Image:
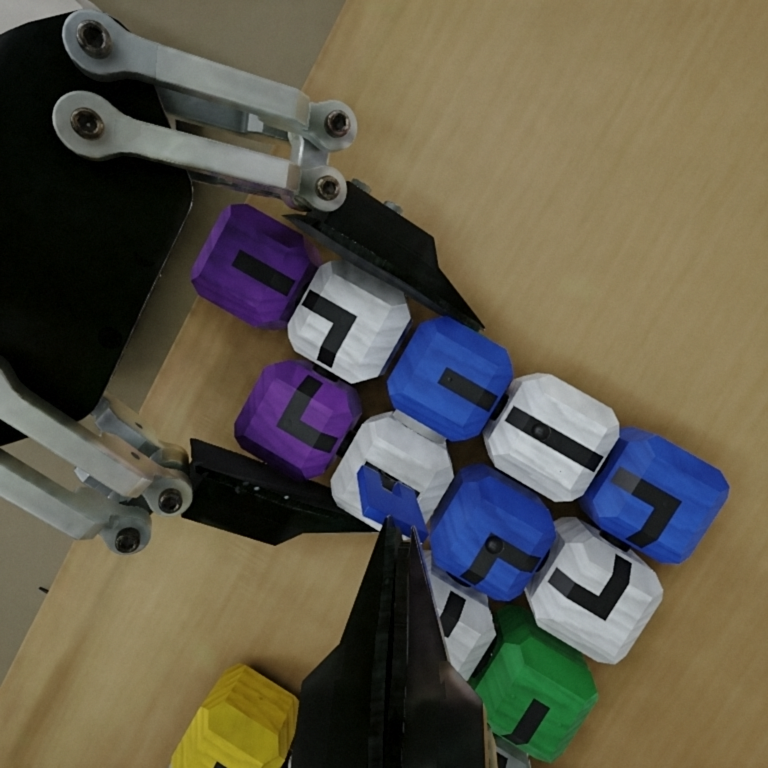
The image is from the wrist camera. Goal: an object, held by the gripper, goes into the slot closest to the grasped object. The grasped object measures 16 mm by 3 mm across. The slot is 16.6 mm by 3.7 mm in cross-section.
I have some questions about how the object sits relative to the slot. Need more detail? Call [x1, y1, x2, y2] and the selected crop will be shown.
[320, 410, 440, 530]
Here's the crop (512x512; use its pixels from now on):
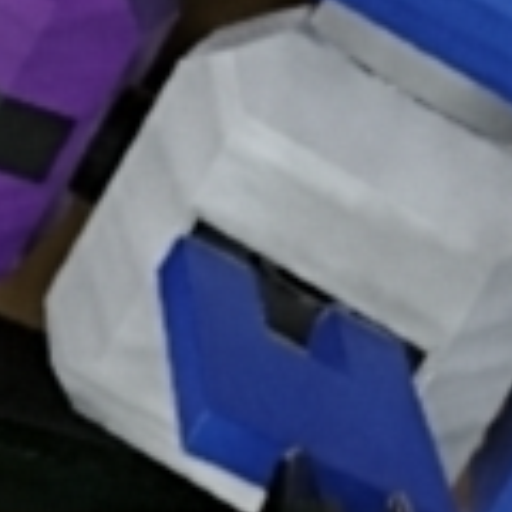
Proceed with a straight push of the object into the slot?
No. Swing the object's tail end 11.9° left and 15.5° up in the image, pivoting on its leading end. Shift the object 1.0 mm right and 2.5 mm down in the image. Then guide it straight in.
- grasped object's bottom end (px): x=274, y=287
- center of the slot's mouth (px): x=297, y=311
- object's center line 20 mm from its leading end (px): x=319, y=468
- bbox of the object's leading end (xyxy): [159, 220, 387, 352]
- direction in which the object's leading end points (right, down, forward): [-0.12, -0.31, 0.94]
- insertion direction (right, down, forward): [0.10, -0.04, 0.99]
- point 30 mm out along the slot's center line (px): x=245, y=449
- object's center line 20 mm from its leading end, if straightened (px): x=238, y=371
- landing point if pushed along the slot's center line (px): x=281, y=271
